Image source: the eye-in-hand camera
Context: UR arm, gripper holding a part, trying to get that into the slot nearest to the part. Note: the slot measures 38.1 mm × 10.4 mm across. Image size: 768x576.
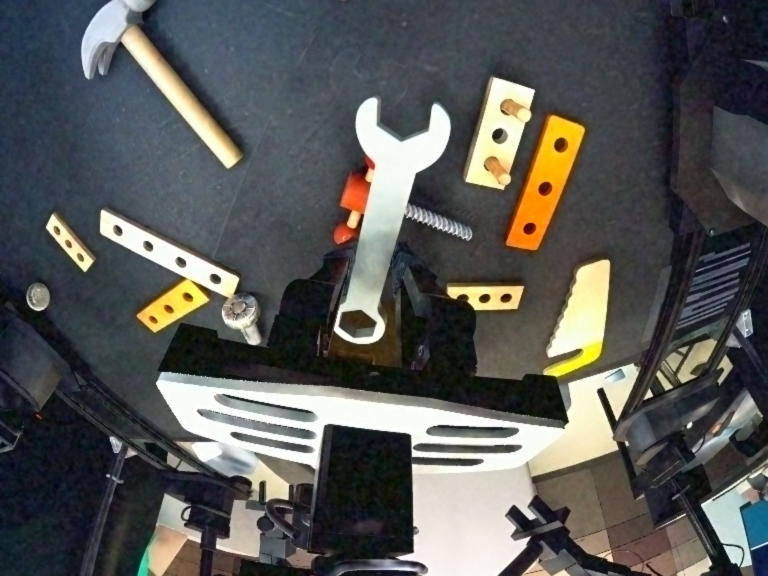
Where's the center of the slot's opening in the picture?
(349, 357)

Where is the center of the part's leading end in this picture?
(354, 337)

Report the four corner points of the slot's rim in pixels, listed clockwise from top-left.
(325, 347), (374, 355), (374, 366), (323, 358)

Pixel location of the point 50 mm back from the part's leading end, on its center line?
(366, 284)

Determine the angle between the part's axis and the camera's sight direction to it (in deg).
42 degrees

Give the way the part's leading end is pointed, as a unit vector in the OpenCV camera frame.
[-0.21, 0.75, 0.62]

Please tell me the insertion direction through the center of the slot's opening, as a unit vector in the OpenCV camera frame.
[-0.23, 0.75, 0.62]

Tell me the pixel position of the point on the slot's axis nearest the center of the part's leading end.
(354, 340)

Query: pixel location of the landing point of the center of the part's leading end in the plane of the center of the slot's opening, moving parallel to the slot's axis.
(349, 354)

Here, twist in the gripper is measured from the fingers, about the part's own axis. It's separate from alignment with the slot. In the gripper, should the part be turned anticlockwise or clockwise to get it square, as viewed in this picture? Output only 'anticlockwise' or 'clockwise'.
anticlockwise

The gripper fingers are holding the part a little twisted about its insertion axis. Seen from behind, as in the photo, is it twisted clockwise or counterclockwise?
Clockwise

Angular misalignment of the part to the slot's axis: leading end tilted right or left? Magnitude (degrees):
Right, 1 degree

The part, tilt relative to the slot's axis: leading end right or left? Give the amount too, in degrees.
Right, 1 degree

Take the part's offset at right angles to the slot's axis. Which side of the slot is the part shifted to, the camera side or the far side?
The far side, 2.4 mm.

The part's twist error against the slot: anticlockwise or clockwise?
The twist error is clockwise.

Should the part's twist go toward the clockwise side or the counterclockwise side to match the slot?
counterclockwise
